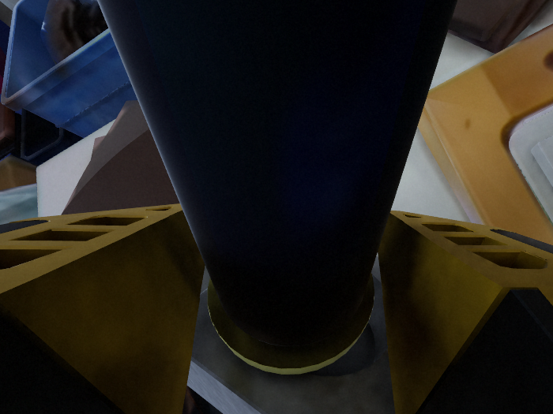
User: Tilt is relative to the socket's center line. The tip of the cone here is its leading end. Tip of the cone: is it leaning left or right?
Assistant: Right.
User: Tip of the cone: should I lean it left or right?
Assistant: Left.
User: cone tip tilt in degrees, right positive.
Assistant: 2.3
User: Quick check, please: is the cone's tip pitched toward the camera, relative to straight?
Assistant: No
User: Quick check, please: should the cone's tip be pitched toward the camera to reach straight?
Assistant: Yes
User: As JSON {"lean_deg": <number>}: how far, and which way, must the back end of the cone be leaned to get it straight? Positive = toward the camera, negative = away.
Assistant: {"lean_deg": -12.4}
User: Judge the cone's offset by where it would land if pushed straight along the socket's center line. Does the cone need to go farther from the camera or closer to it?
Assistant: Farther from the camera, by 3.7 mm.
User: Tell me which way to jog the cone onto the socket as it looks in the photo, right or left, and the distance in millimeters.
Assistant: Right, 13.7 millimeters
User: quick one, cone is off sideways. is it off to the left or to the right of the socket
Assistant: to the left
